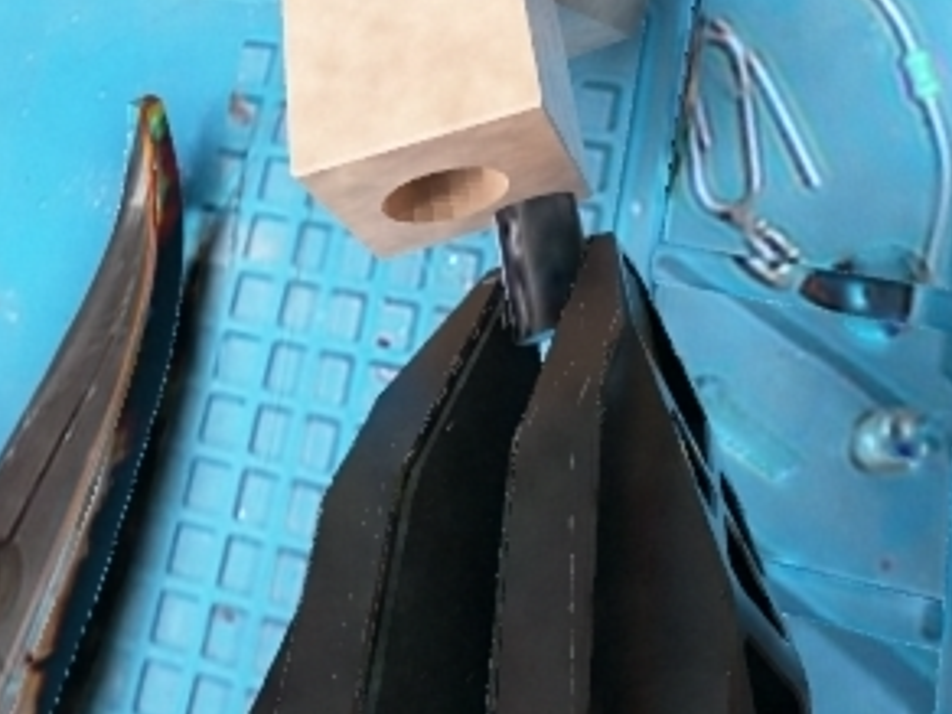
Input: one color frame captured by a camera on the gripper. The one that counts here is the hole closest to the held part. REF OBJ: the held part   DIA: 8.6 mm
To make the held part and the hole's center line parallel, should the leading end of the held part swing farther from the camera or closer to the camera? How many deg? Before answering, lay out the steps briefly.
If it were straight, the held part would be seen about 69° from end-on
It's seen about 80° from end-on
Its back end leans 80 - 69 = 11° farther from the camera, so its leading end points closer to the camera
So: 11° farther

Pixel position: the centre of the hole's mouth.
[446, 196]

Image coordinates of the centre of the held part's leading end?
[534, 205]

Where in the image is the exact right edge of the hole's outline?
[509, 182]

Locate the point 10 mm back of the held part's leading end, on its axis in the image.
[553, 307]

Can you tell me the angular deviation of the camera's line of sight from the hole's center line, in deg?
68

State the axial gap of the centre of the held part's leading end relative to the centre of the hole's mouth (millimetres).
3.1

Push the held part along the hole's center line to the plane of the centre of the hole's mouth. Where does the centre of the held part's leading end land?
[529, 176]

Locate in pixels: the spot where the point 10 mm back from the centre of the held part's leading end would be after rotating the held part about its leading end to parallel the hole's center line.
[550, 303]

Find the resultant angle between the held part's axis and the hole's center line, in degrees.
11
